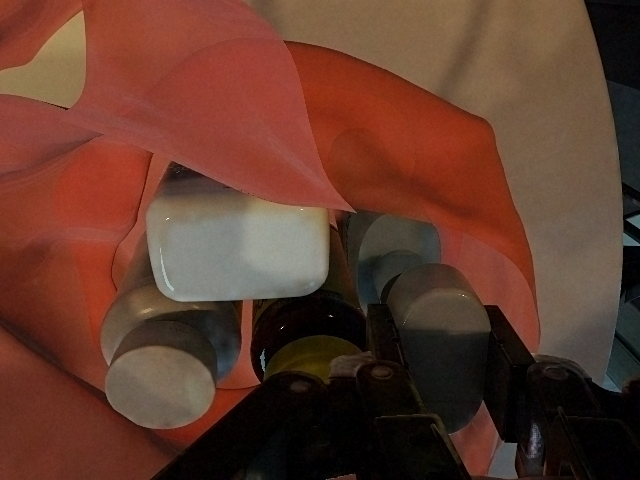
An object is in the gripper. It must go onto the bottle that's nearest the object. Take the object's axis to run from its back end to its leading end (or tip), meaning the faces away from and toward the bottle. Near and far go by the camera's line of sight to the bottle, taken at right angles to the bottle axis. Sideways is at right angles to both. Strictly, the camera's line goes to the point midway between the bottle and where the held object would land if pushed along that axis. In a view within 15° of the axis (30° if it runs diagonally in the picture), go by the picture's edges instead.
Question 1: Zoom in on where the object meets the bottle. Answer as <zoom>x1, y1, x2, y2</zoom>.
<zoom>330, 210, 520, 400</zoom>
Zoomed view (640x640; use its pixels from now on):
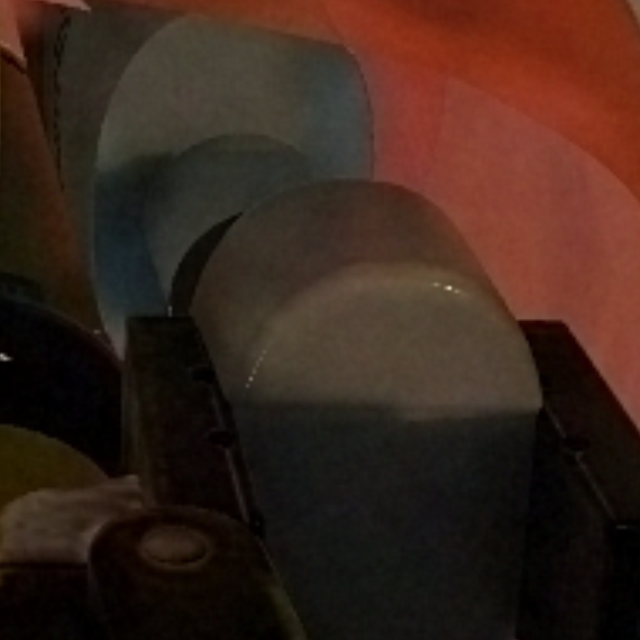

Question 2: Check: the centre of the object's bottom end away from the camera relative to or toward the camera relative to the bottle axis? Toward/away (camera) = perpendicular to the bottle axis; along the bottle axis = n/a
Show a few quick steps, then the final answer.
Leading end at (328, 413), bottle at (266, 291)
Gap along the axis ≈ 6.3 mm
Pushed straight on, it lands at (311, 372)
Its miss has a component of 92.0 px away from the camera
Scale that way ≈ 8.74 px/mm
Offset = 92.0 / 8.74 = 10.5 mm
Answer: Away

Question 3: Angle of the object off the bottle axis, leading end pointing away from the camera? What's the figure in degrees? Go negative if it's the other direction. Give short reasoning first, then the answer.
If it were straight, the object would be seen about 40° from end-on
It's seen about 28° from end-on
Its back end leans 40 - 28 = 12° toward the camera, so its leading end points away from the camera
Answer: 12

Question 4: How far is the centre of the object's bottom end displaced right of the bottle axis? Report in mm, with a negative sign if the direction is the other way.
0.8

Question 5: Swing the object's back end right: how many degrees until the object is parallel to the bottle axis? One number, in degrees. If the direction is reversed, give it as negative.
1

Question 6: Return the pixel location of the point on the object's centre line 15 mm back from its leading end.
(360, 494)

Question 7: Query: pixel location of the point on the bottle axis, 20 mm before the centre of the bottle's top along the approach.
(322, 423)

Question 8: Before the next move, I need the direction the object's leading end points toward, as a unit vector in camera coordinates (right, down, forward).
[0.01, -0.29, 0.96]
